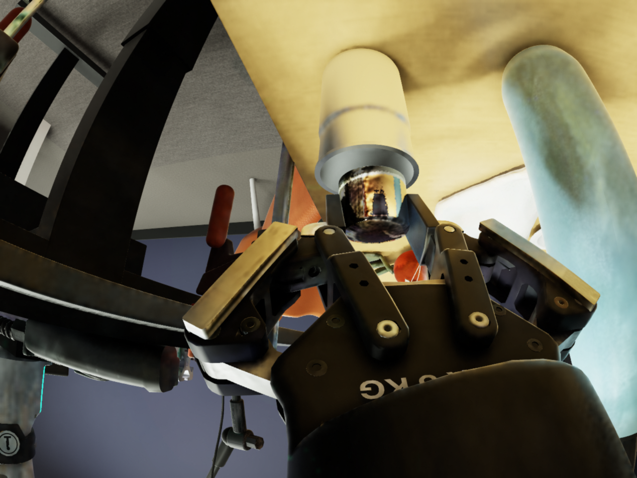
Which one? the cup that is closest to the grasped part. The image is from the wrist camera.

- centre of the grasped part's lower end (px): (371, 182)
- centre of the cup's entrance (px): (366, 174)
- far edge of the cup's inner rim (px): (368, 195)
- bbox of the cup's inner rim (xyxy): [320, 146, 412, 195]
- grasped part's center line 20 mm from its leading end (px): (373, 215)
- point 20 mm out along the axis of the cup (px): (368, 206)
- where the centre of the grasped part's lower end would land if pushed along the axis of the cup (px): (371, 178)
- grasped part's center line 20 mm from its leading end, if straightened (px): (373, 215)
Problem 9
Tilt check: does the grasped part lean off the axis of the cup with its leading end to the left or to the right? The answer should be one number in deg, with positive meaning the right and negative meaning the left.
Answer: -0.6
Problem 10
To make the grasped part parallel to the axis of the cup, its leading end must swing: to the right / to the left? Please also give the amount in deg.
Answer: 0.6 degrees right
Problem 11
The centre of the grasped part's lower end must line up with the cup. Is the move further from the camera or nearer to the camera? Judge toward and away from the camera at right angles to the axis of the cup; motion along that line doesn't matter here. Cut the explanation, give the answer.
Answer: nearer
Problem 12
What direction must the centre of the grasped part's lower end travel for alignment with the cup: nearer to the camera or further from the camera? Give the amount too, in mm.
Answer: 4.8 mm nearer
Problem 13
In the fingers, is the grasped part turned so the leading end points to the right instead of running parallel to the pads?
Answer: yes
